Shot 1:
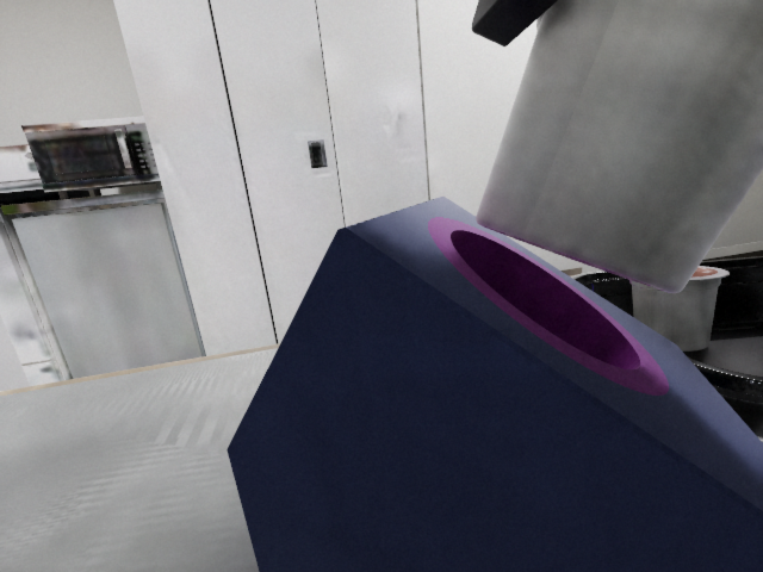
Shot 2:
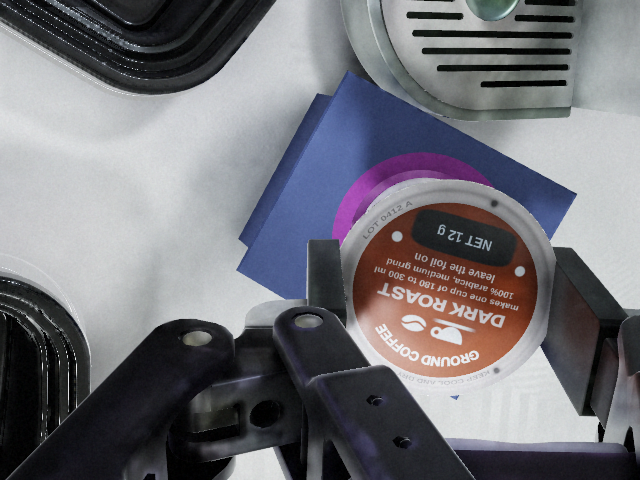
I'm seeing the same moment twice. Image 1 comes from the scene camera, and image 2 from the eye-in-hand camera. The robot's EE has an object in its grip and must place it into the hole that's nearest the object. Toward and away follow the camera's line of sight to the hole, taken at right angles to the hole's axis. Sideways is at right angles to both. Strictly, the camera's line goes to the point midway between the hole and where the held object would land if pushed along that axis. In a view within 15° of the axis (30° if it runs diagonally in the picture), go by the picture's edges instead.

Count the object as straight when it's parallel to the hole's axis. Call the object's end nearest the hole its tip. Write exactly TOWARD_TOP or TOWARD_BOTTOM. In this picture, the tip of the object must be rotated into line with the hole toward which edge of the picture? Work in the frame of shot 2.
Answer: TOWARD_BOTTOM
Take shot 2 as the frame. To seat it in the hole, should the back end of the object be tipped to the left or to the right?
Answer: left
